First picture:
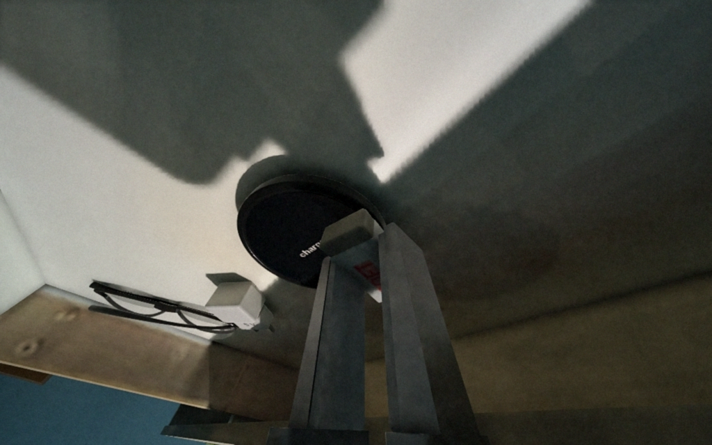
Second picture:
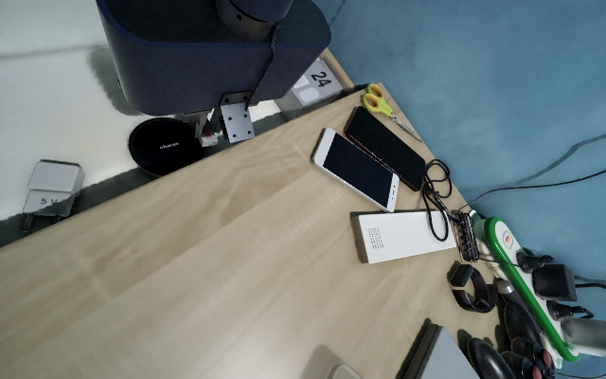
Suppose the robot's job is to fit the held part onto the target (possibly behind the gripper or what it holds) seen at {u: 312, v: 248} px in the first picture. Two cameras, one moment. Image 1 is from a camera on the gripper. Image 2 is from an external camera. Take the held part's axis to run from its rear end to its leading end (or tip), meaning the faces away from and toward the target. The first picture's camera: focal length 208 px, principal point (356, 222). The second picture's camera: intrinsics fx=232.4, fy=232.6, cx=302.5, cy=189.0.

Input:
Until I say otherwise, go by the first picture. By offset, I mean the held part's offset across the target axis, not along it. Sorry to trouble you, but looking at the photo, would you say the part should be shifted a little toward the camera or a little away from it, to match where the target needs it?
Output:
away
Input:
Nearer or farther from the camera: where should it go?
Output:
farther
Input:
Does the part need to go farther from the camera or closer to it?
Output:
Farther from the camera, by 31.5 mm.
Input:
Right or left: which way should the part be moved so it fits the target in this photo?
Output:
left
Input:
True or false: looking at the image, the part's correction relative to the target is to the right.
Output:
False
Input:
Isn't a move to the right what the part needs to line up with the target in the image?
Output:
No
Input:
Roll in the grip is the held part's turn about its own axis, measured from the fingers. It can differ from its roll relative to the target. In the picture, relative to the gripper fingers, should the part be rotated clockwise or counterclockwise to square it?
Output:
It should be rotated counterclockwise.
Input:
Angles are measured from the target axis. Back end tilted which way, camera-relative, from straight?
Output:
Toward the camera.
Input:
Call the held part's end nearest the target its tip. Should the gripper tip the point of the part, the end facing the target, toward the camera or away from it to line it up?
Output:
Toward the camera
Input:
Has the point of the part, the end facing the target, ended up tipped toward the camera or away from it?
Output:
Away from it
